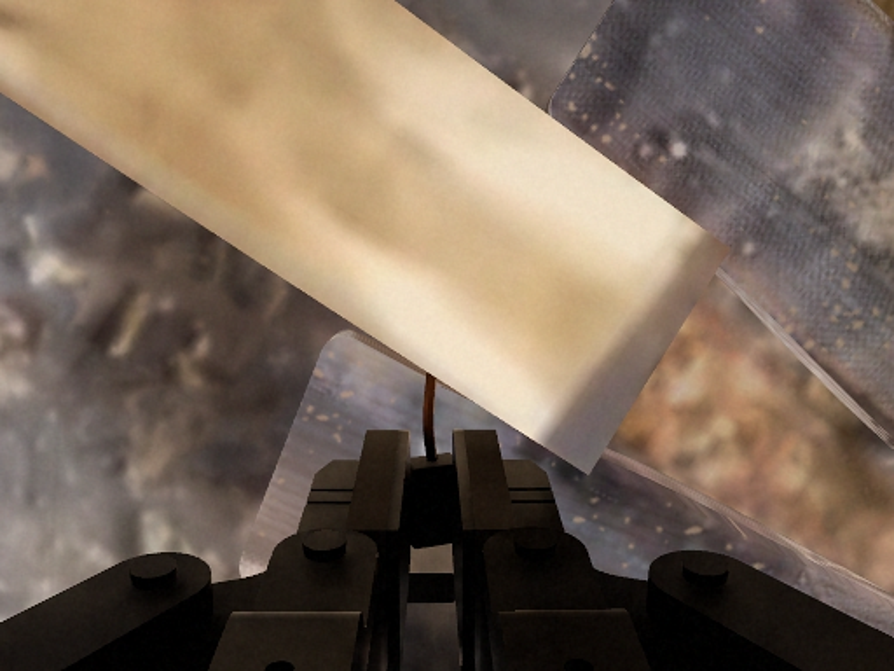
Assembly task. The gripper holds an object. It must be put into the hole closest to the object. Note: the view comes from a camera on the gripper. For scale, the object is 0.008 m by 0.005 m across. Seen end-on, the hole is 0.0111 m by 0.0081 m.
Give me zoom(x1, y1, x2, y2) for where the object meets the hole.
zoom(280, 310, 620, 650)
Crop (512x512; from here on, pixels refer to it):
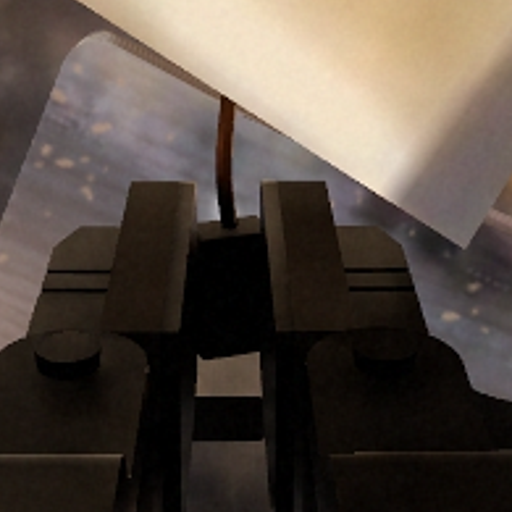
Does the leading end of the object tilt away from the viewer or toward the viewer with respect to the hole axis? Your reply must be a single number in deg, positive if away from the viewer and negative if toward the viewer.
-5
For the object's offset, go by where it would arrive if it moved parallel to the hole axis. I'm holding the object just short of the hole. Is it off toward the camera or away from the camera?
It's off away from the camera.
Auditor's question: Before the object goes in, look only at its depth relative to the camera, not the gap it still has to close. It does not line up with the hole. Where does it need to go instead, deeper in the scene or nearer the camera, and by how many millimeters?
Nearer the camera, 3.4 mm
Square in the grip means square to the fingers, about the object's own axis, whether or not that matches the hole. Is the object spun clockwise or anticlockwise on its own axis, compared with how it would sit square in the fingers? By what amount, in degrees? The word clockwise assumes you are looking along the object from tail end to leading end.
Anticlockwise, 18 degrees
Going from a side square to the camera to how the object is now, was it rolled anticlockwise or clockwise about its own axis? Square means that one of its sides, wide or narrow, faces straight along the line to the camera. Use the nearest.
Anticlockwise
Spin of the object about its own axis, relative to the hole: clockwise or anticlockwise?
Anticlockwise
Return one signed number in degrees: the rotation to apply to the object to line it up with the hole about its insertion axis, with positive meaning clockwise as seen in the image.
19
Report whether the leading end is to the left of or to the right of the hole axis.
Right
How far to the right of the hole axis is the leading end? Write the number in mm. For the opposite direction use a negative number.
2.1
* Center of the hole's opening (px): (212, 418)
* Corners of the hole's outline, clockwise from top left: (162, 396), (264, 396), (264, 441), (158, 441)
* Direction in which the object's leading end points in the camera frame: [0.00, 0.96, 0.28]
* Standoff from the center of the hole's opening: 6.8 mm
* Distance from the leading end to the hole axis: 4.0 mm
